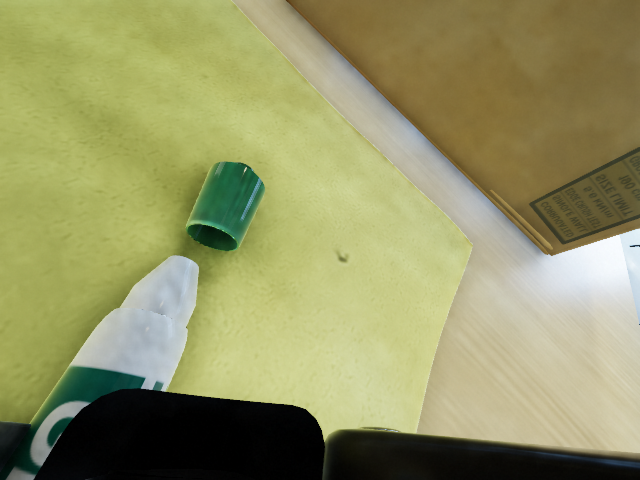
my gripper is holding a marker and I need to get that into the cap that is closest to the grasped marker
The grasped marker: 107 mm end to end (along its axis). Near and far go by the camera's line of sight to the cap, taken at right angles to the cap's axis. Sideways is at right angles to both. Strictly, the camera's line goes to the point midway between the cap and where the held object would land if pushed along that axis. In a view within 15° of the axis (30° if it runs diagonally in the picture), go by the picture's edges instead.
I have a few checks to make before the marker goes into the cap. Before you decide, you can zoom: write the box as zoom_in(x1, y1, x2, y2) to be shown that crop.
zoom_in(50, 150, 310, 410)
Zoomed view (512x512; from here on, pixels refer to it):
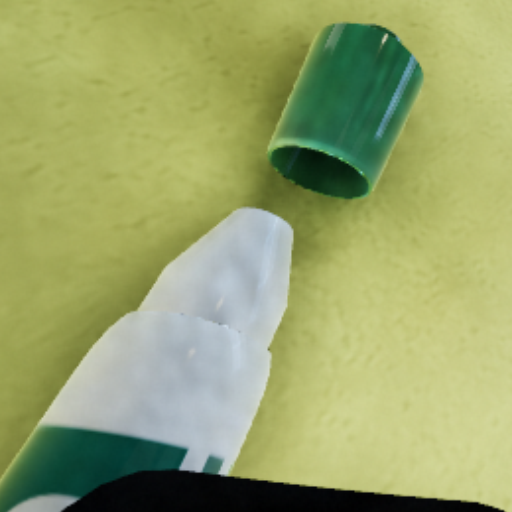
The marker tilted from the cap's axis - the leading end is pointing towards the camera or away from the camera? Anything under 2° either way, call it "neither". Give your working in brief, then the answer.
If it were straight, the marker would be seen about 73° from end-on
It's seen about 64° from end-on
Its back end leans 73 - 64 = 9° towards the camera, so its leading end points away from the camera
Answer: Away
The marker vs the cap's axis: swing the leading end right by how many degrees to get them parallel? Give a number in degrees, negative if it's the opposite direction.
-2
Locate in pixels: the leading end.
[263, 224]
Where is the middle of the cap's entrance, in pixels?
[321, 174]
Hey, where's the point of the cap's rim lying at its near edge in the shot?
[331, 155]
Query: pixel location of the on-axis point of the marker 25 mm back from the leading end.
[157, 419]
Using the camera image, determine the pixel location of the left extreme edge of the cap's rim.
[270, 154]
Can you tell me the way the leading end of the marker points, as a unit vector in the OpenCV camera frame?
[0.10, -0.76, 0.64]
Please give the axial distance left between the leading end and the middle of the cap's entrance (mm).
10.0 mm
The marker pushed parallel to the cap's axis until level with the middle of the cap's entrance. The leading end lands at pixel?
[292, 164]
